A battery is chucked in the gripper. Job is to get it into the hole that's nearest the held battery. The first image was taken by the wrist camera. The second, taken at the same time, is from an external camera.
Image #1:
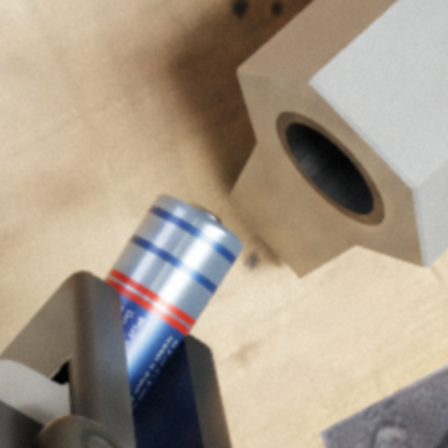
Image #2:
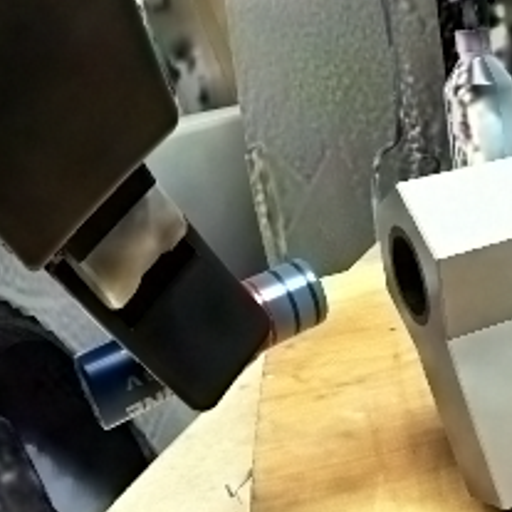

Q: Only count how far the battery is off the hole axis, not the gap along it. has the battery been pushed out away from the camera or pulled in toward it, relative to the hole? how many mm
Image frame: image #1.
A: pulled in toward the camera, 3 mm

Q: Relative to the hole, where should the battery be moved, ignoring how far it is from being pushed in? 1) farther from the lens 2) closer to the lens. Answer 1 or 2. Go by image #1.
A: 1

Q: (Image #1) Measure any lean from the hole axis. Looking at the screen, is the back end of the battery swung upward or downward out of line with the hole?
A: downward

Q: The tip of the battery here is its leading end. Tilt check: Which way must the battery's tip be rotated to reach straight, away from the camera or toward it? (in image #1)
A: The tip must be rotated 8° away from the camera.

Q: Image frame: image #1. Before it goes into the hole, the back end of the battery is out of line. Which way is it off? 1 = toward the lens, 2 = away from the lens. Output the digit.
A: 2

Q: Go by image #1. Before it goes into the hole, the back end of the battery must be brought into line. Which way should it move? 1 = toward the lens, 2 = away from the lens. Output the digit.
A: 1

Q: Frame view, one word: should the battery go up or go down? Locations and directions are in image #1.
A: down
